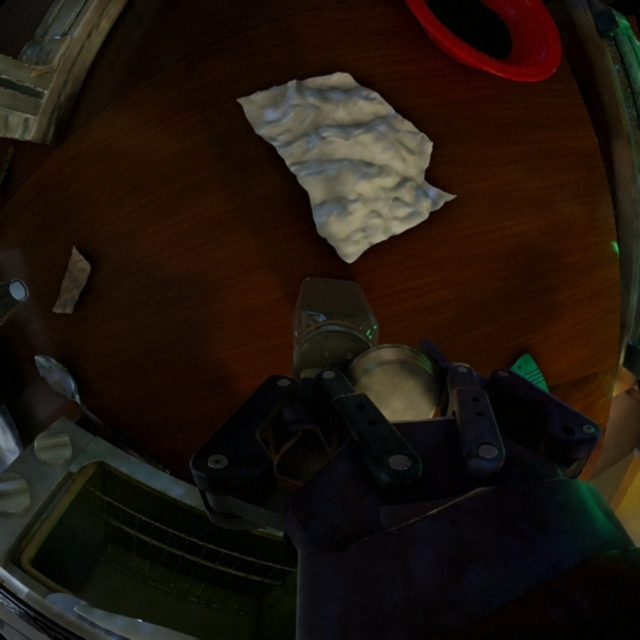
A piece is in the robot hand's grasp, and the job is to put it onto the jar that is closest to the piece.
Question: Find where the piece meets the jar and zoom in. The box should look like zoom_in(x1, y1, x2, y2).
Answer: zoom_in(220, 220, 530, 530)
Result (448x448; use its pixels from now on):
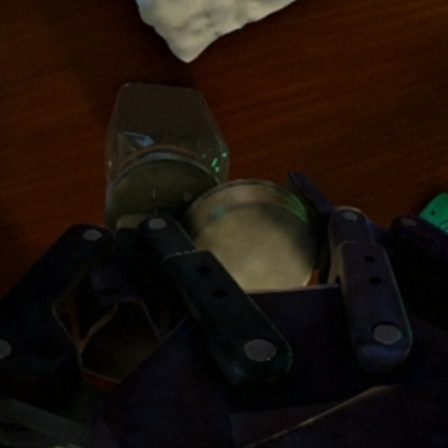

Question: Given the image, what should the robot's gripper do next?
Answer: Tilt the piece's back end 2 degrees right and 4 degrees closer to the camera, pivoting on its leading end. Move the piece 22 mm left and 14 mm closer to the camera. Then guide it straight on.
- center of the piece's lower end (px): [245, 242]
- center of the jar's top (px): [168, 223]
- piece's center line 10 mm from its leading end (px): [251, 261]
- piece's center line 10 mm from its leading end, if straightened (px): [252, 258]
